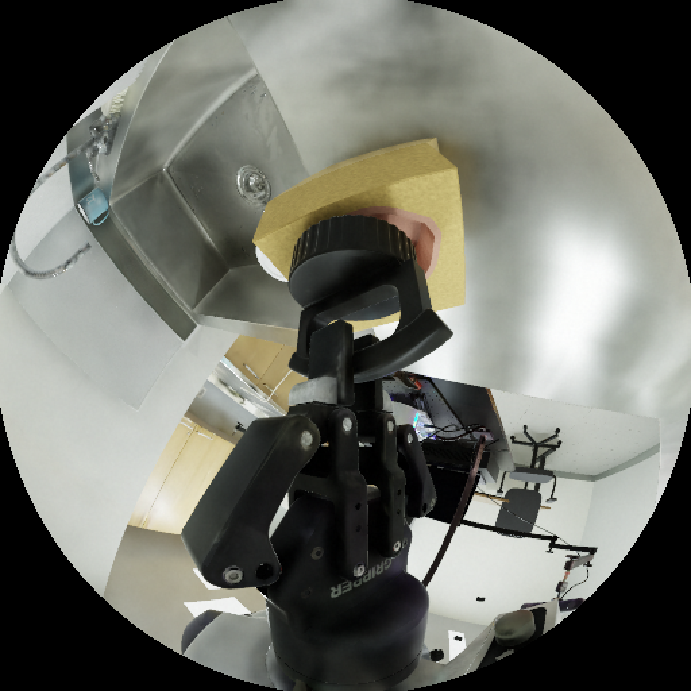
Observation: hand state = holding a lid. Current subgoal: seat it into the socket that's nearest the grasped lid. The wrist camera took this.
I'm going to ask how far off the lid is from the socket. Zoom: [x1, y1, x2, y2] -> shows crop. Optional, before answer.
[230, 140, 490, 400]
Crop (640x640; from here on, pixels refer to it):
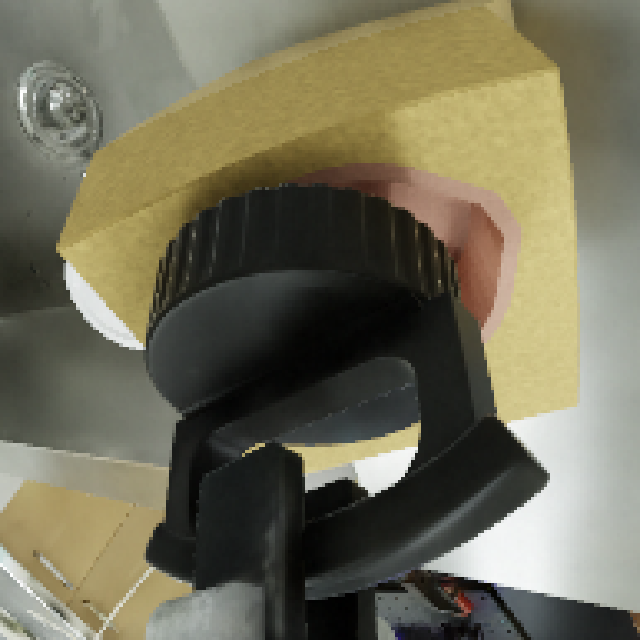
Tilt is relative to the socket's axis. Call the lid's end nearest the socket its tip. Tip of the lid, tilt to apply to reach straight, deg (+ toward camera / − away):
-8°
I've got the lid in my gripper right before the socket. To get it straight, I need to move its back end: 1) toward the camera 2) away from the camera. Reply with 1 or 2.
1
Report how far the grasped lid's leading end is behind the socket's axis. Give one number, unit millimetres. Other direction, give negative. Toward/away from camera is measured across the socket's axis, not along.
-10
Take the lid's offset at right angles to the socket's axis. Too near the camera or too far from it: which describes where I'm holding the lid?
Too near the camera.
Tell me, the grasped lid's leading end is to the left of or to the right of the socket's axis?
Left
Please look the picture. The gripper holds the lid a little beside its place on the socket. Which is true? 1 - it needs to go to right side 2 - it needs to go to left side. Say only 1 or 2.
1
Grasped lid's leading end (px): [307, 298]
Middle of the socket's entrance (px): [361, 302]
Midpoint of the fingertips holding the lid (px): [287, 479]
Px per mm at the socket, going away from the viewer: 2.9
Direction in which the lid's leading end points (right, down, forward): [0.03, -0.94, 0.34]
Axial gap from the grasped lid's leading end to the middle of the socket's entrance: 7 mm
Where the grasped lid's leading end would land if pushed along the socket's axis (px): [305, 279]
